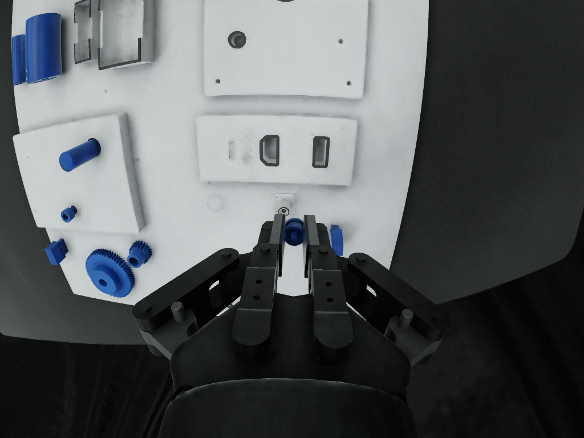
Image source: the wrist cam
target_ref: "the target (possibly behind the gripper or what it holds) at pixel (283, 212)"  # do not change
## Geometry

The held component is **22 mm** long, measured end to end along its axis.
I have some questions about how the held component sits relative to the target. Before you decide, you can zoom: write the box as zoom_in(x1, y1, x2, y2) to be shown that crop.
zoom_in(250, 150, 350, 250)
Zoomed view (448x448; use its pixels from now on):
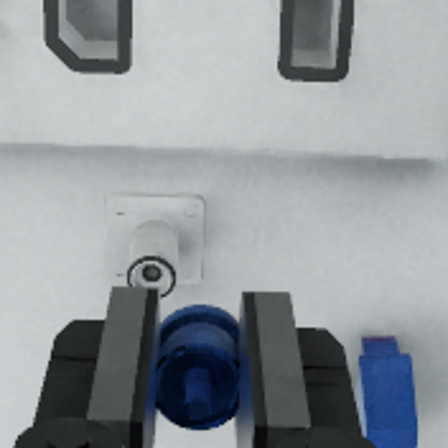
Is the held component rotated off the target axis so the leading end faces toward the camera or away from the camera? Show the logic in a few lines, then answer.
If it were straight, the held component would be seen about 30° from end-on
It's seen about 22° from end-on
Its tail end leans 30 - 22 = 8° toward the camera, so its leading end points away from the camera
Answer: away
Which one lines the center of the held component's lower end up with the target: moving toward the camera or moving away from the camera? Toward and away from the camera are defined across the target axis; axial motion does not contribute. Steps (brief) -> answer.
Leading end at (199,347), target at (151,279)
Gap along the axis ≈ 25.9 mm
Pushed straight on, it lands at (200,269)
Its miss has a component of 12.2 px toward the camera
Scale that way ≈ 5.31 px/mm
Offset = 12.2 / 5.31 = 2.3 mm
Answer: away
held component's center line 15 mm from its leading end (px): (198,388)
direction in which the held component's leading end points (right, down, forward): [0.01, -0.35, 0.94]
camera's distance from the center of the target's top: 21.6 cm
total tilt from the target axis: 8°
